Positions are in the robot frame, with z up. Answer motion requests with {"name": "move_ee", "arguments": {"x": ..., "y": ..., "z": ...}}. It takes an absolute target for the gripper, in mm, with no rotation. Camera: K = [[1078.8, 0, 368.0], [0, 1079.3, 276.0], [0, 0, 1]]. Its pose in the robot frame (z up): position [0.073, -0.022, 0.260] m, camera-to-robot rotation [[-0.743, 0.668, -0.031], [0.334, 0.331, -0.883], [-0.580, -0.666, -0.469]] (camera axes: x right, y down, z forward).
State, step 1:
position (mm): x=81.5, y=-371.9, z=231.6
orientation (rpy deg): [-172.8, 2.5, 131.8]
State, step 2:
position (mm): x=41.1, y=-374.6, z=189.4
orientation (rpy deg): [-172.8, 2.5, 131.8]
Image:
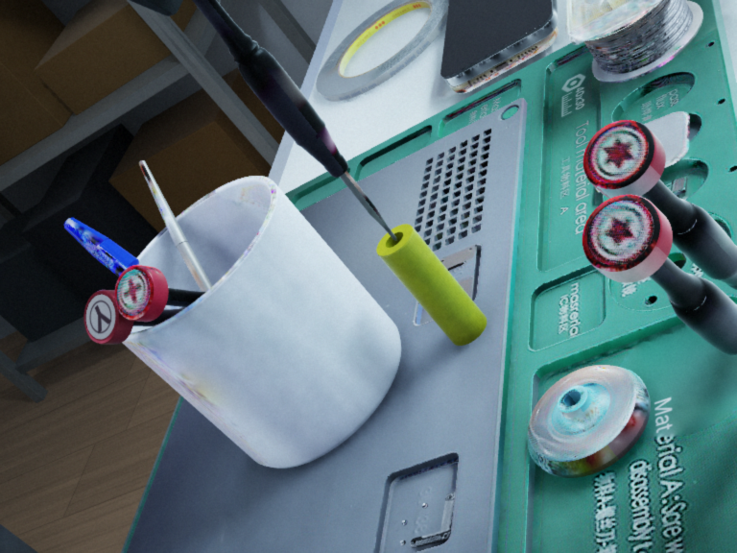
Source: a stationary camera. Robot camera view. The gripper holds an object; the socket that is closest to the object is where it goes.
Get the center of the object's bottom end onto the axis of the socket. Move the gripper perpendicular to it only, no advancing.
{"name": "move_ee", "arguments": {"x": 41.2, "y": -379.4, "z": 189.4}}
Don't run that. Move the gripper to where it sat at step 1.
{"name": "move_ee", "arguments": {"x": 81.5, "y": -371.9, "z": 231.6}}
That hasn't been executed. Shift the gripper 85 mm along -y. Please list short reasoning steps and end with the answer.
Now at x=41.1, y=-374.6, z=189.4
Move by x=0.0, y=-85.0, z=0.0
x: 41.1 + 0.0 = 41.1
y: -374.6 - 85.0 = -459.6
z: 189.4 + 0.0 = 189.4
So: {"name": "move_ee", "arguments": {"x": 41.1, "y": -459.6, "z": 189.4}}
